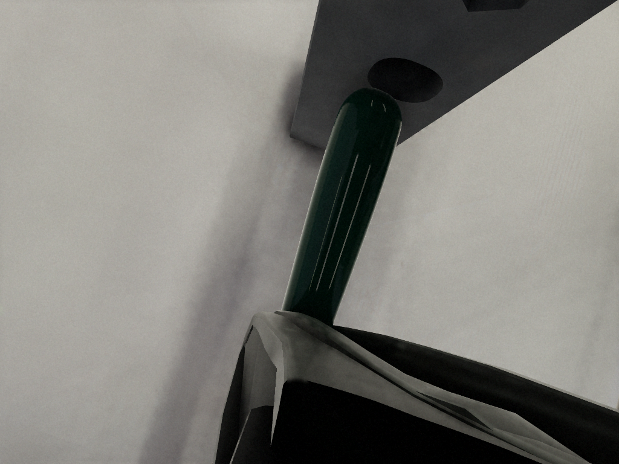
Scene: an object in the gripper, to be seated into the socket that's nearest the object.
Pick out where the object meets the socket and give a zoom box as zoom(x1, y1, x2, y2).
zoom(150, 0, 510, 360)
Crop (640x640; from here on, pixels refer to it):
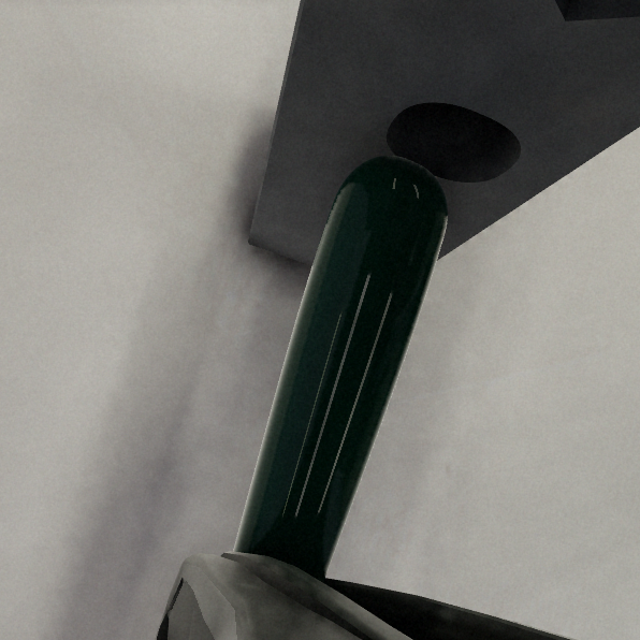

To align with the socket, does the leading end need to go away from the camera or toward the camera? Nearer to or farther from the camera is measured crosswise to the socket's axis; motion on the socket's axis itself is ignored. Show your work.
Leading end at (405, 165), socket at (451, 146)
Gap along the axis ≈ 2.7 mm
Pushed straight in, it lands at (410, 146)
Its miss has a component of 6.2 px away from the camera
Scale that way ≈ 5.03 px/mm
Offset = 6.2 / 5.03 = 1.2 mm
So: Toward

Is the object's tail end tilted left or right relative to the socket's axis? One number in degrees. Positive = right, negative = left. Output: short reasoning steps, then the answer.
Leading end at (405, 165)
50 mm back along its center line: (292, 519)
If it were straight, that would be at (306, 528)
The difference has a component of 16.6 px left
At about 7.54 px/mm, that's 16.6 / 7.54 = 2.2 mm
Its tail end leans asin(2.2 / 50) = 3° that way, so its leading end points right
So: -3

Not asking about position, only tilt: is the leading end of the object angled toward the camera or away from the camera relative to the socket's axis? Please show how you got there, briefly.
If it were straight, the object would be seen about 58° from end-on
It's seen about 61° from end-on
Its tail end leans 61 - 58 = 3° away from the camera, so its leading end points toward the camera
So: Toward
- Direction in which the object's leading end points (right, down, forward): [0.30, -0.95, -0.02]
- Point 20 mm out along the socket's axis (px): (411, 293)
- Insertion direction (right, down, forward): [0.27, -0.96, 0.04]
